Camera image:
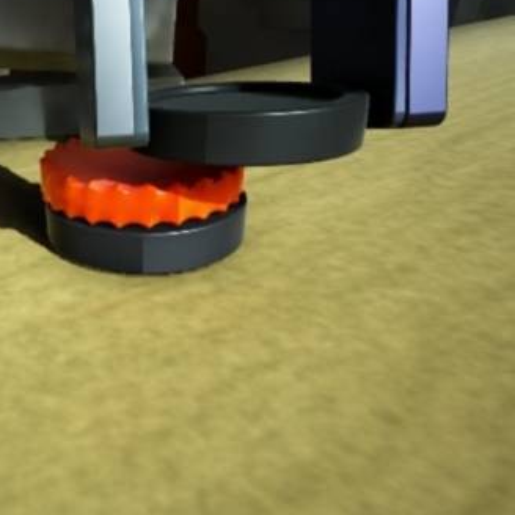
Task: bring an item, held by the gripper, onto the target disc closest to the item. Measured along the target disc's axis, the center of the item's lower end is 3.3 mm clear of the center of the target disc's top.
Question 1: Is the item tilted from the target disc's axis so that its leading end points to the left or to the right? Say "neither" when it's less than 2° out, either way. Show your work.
Leading end at (234, 139)
10 mm back along its center line: (237, 69)
If it were straight, that would be at (238, 69)
The difference has a component of 0.2 px to the right
At about 7.74 px/mm, that's 0.2 / 7.74 = 0.0 mm
Its top leans asin(0.0 / 10) = 0° that way
So: neither
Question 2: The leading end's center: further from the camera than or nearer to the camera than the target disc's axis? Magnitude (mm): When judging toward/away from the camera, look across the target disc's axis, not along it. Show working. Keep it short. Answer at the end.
Leading end at (234, 139), target disc at (138, 152)
Gap along the axis ≈ 3.3 mm
Pushed straight on, it lands at (232, 161)
Its miss has a component of 9.9 px nearer to the camera
Scale that way ≈ 1.96 px/mm
Offset = 9.9 / 1.96 = 5.1 mm
So: 5.1 mm nearer
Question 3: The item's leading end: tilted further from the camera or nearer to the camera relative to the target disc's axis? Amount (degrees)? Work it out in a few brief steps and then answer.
If it were straight, the item would be seen about 74° from end-on
It's seen about 78° from end-on
Its top leans 78 - 74 = 4° further from the camera, so its leading end points nearer to the camera
So: 4° nearer
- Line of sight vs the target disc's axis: 73°
